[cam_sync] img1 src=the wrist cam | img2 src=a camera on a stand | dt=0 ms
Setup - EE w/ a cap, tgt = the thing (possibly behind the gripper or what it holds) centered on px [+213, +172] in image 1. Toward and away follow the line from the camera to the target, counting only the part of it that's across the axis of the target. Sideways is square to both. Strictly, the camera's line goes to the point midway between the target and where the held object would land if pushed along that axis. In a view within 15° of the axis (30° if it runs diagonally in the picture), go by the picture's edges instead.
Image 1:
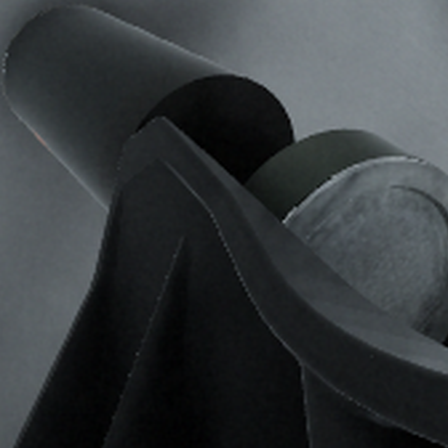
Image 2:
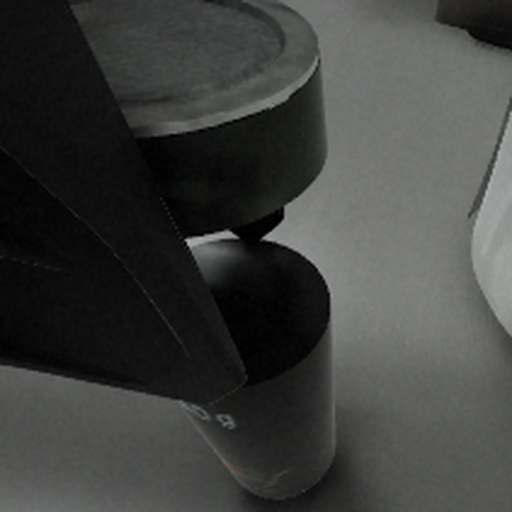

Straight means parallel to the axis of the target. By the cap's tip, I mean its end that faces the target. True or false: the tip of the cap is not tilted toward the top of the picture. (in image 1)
False
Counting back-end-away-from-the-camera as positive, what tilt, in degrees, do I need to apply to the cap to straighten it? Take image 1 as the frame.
2 degrees
